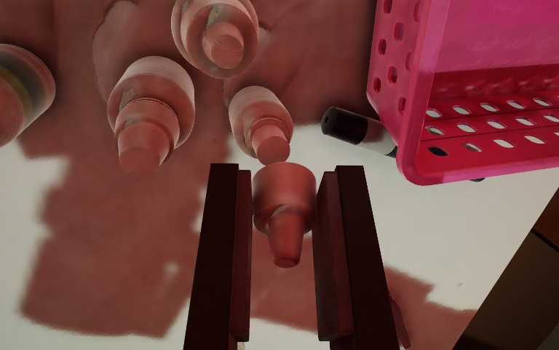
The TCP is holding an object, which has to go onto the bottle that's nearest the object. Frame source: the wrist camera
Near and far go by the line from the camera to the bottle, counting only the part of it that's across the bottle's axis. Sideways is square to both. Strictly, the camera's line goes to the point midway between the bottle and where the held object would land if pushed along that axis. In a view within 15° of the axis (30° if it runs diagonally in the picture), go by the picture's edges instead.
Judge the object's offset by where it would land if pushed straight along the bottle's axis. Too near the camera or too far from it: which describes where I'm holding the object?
Too near the camera.
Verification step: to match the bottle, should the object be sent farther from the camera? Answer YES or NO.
YES
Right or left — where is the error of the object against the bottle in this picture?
Left
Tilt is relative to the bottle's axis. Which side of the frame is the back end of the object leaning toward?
Left
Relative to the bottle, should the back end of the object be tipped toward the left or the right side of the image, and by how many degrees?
Toward the right side, 17 degrees
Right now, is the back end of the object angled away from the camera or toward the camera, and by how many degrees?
Away from the camera, 14 degrees
